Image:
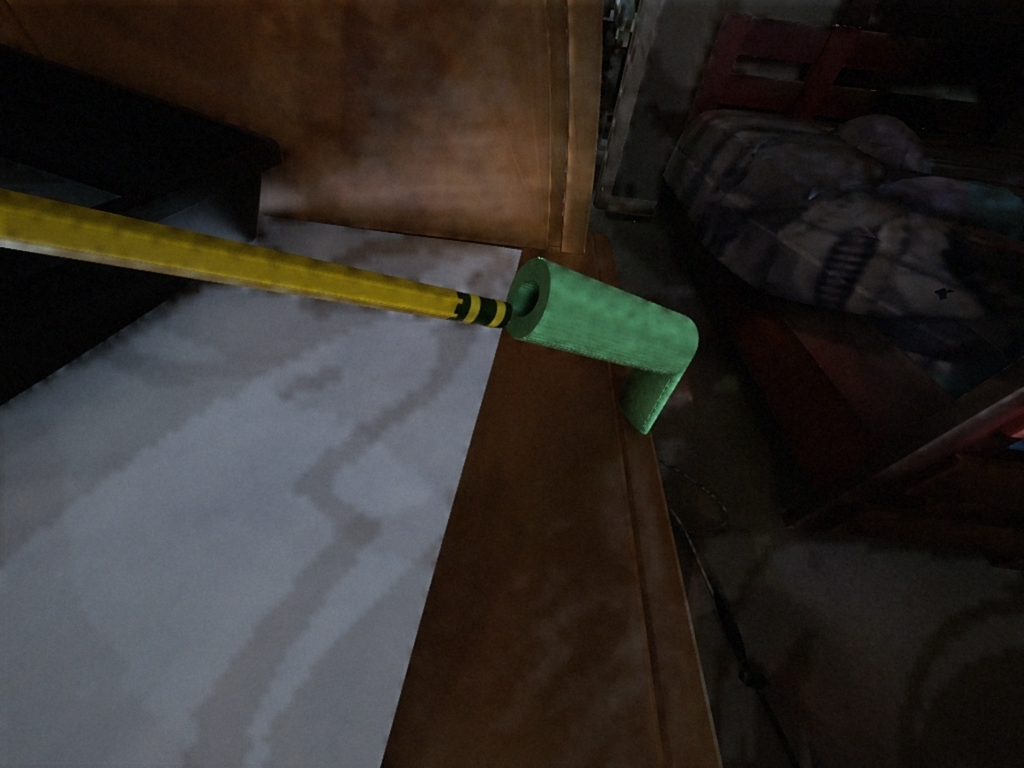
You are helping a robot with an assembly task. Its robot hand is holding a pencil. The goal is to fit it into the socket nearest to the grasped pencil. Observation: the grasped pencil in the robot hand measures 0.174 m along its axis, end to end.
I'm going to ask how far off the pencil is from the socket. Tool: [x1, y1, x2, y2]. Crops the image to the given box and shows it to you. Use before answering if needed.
[370, 200, 570, 400]
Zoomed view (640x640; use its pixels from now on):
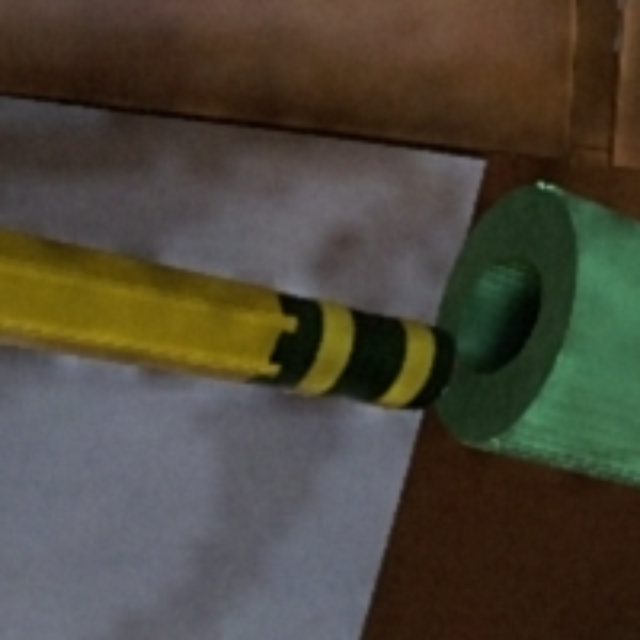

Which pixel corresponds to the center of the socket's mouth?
(497, 316)

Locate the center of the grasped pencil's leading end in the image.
(438, 369)

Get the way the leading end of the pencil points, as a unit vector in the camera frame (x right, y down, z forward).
[0.80, 0.04, 0.60]

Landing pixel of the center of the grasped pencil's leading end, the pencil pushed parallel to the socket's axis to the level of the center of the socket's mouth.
(462, 375)

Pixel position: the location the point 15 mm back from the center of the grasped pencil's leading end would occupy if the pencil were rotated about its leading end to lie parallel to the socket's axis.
(245, 315)

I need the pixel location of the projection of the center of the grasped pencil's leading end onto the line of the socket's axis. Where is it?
(472, 308)

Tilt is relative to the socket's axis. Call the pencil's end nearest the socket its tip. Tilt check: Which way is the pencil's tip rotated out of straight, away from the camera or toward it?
The tip is rotated 7.2° away from the camera.

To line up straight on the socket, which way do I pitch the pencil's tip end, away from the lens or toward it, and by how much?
Toward the lens, 7.2°

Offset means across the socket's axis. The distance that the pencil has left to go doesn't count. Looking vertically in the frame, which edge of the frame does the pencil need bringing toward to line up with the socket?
The top edge

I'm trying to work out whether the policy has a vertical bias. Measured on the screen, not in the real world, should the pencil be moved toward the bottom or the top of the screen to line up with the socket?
Top

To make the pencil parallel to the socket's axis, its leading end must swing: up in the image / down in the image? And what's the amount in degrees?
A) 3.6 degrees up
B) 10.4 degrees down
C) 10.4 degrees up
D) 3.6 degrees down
D

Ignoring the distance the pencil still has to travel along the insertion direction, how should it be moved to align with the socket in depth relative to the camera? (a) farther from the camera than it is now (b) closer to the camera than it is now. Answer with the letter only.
b

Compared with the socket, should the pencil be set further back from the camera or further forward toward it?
Further forward

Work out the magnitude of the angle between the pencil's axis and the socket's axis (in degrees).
8.0
